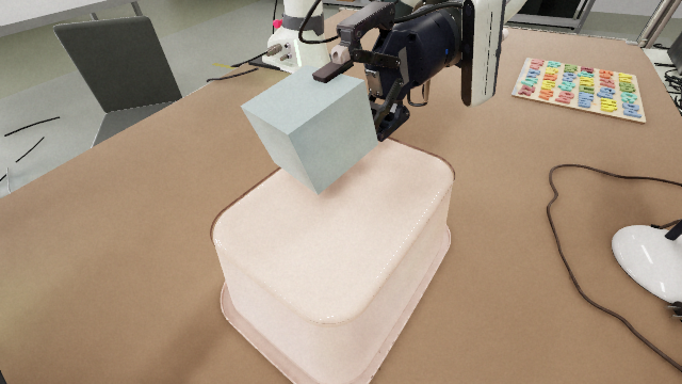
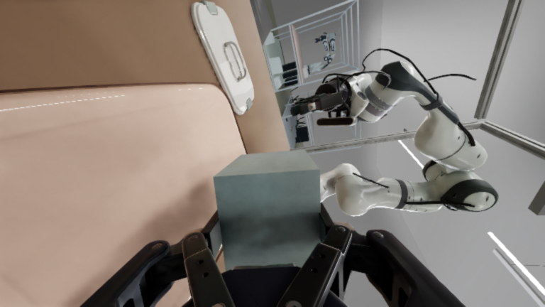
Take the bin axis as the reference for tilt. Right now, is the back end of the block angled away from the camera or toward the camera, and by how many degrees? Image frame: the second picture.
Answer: Away from the camera, 15 degrees

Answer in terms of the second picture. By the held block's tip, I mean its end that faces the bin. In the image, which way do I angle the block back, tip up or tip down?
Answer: Tip down

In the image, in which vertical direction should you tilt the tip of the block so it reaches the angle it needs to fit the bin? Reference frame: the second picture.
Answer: Down

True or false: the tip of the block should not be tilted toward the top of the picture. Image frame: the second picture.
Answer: True

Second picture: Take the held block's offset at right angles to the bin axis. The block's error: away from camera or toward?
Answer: Away from the camera.

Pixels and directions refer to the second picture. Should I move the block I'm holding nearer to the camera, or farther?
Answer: I should move it nearer.

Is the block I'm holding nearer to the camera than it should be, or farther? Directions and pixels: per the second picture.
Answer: It's farther than it should be.

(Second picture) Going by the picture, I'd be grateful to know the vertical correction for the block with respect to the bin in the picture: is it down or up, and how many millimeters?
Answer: Up, 30.7 mm

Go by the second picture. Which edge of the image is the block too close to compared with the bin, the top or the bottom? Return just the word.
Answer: bottom
